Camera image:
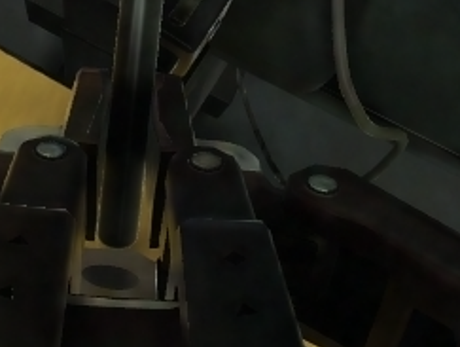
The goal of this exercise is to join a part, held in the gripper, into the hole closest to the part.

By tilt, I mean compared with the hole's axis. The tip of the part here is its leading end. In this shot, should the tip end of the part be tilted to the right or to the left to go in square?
It should be tilted to the left.
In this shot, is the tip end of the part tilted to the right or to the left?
It's tilted to the right.
